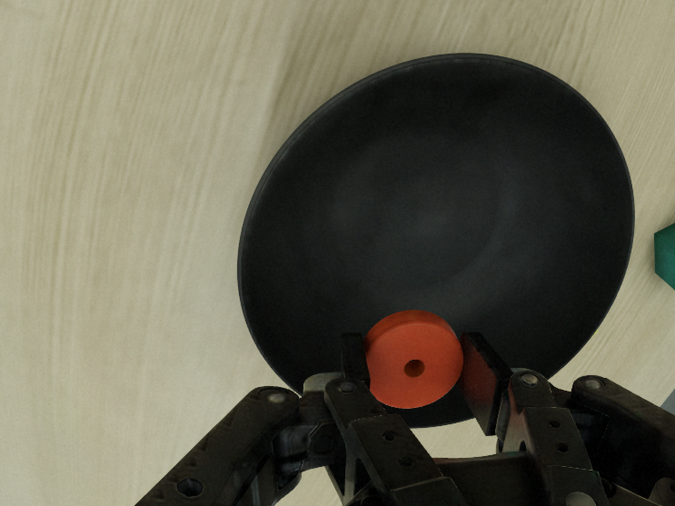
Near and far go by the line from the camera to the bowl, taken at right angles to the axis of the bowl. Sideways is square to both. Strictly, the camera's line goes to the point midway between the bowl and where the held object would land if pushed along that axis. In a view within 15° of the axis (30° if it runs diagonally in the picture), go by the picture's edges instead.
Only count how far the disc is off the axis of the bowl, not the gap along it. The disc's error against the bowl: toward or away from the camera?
Away
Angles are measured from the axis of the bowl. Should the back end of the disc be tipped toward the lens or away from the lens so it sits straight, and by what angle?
Away from the lens, 8°
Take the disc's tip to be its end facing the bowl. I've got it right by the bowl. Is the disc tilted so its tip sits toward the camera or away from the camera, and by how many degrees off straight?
Tip away from the camera, 8°
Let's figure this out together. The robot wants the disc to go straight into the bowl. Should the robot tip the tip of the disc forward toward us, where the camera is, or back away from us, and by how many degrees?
Forward toward us, 8 degrees.
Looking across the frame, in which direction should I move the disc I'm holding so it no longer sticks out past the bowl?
To the right.
